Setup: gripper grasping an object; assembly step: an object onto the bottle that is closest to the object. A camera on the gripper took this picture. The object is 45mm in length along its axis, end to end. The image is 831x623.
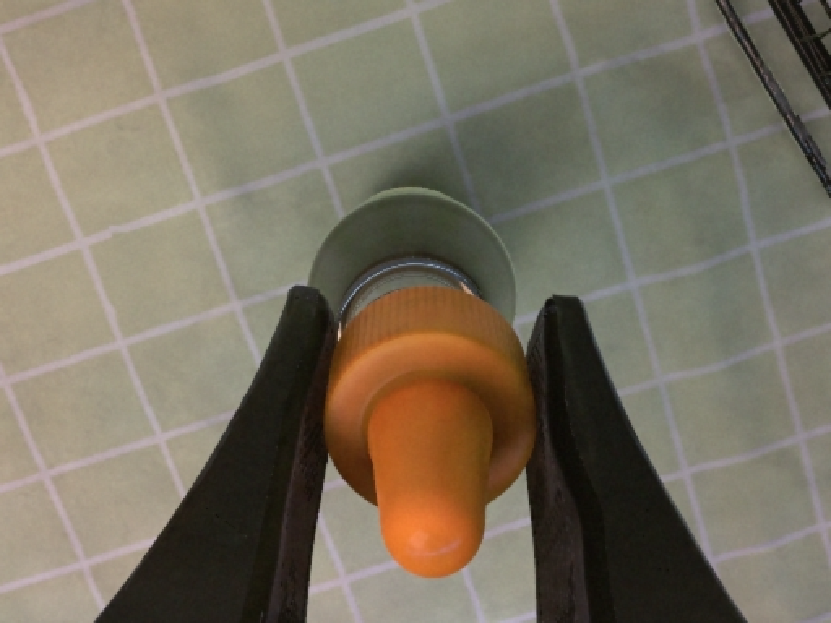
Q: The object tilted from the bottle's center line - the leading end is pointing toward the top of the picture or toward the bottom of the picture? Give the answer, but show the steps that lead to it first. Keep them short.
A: Leading end at (428, 376)
30 mm back along its center line: (431, 478)
If it were straight, that would be at (435, 439)
The difference has a component of 40.1 px toward the bottom of the picture
At about 7.72 px/mm, that's 40.1 / 7.72 = 5.2 mm
Its rear end leans asin(5.2 / 30) = 10° that way, so its leading end points toward the top of the picture
So: up
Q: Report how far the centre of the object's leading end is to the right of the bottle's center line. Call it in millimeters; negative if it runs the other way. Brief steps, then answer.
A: Leading end at (428, 376), bottle at (413, 340)
Gap along the axis ≈ 28.0 mm
Pushed straight on, it lands at (424, 340)
Its miss has a component of 10.7 px to the right
Scale that way ≈ 5.09 px/mm
Offset = 10.7 / 5.09 = 2.1 mm
So: 2.1
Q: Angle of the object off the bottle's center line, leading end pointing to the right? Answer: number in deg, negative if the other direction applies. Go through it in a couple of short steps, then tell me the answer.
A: Leading end at (428, 376)
30 mm back along its center line: (431, 478)
If it were straight, that would be at (435, 439)
The difference has a component of 3.9 px to the left
At about 8.12 px/mm, that's 3.9 / 8.12 = 0.5 mm
Its rear end leans asin(0.5 / 30) = 1° that way, so its leading end points to the right
So: 1
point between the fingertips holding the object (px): (430, 326)
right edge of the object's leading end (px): (526, 377)
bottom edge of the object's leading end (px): (428, 462)
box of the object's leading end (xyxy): [331, 283, 526, 462]
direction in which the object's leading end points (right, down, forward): [0.00, -0.34, 0.94]
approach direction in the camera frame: [-0.01, -0.17, 0.98]
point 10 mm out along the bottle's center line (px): (414, 352)
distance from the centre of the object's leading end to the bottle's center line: 2.1 mm
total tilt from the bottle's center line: 10 deg
